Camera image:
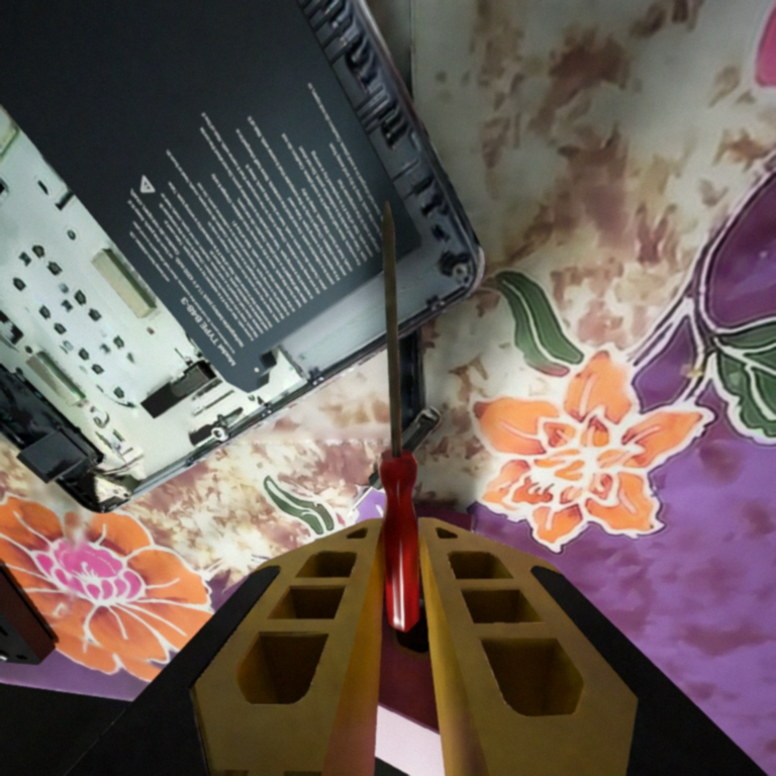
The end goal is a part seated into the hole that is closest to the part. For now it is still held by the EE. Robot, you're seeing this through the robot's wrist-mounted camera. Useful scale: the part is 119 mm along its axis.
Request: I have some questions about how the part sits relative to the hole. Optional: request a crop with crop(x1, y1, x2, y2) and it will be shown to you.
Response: crop(310, 490, 530, 710)
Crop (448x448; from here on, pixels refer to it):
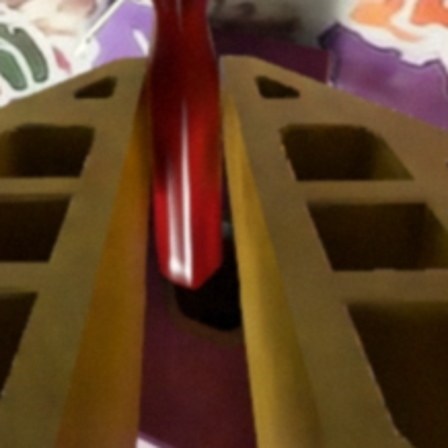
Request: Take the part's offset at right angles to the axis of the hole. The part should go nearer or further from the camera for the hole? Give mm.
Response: Further, 3 mm.
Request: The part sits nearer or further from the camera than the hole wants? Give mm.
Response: Nearer, 3 mm.
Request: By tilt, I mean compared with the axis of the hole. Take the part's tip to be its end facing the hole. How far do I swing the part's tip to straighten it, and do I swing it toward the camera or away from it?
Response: 6°, away from the camera
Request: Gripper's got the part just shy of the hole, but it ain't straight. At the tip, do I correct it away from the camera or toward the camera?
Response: Away
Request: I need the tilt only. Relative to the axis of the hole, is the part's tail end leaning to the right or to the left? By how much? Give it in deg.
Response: Right, 1°
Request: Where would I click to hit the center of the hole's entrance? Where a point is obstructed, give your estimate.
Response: [217, 270]
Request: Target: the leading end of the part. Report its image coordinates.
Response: [189, 264]
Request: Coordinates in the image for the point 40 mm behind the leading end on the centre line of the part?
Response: [180, 45]
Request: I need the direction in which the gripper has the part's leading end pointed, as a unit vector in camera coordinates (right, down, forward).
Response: [0.04, 0.97, 0.24]
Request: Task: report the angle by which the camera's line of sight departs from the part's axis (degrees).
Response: 36°
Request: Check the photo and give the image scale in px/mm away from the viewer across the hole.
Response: 6.8
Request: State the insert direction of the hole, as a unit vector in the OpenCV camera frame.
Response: [0.07, 0.94, 0.33]
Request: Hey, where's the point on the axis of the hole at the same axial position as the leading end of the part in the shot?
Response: [215, 241]
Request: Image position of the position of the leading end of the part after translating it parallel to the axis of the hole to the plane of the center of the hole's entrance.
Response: [191, 292]
